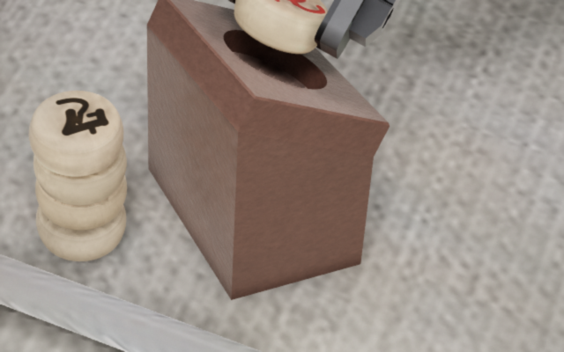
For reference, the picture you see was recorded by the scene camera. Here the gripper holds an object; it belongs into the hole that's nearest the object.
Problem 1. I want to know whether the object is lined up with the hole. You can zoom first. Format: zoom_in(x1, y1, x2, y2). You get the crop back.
zoom_in(150, 0, 400, 250)
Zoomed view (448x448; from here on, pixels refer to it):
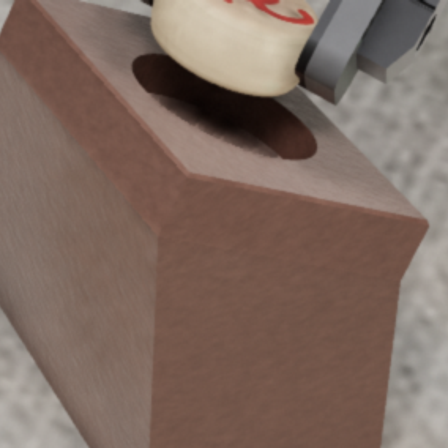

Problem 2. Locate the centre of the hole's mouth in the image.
[225, 106]

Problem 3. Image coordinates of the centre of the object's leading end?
[220, 57]

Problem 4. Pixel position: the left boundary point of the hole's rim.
[133, 61]

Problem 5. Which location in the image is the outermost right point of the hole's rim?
[316, 151]

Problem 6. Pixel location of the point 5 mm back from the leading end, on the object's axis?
[234, 29]

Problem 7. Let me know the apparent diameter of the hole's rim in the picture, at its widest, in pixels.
204

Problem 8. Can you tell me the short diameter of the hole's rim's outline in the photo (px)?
62

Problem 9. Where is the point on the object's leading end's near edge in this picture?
[207, 85]

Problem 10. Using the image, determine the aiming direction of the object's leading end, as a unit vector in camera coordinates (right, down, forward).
[-0.39, 0.81, 0.44]

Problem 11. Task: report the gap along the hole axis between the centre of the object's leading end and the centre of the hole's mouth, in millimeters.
5.7

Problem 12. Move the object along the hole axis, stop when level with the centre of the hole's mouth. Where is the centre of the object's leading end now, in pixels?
[204, 90]

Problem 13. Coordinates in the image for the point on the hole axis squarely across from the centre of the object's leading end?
[241, 73]

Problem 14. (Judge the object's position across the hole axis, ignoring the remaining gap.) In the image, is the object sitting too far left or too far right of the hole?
Left

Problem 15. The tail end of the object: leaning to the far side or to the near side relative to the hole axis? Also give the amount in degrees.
5 degrees to the near side

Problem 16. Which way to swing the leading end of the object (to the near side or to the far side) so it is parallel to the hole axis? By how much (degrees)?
5 degrees to the near side

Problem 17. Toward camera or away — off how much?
2.4 mm away from the camera.

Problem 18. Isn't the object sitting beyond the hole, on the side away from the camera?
Yes

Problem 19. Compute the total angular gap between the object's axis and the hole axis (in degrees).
5
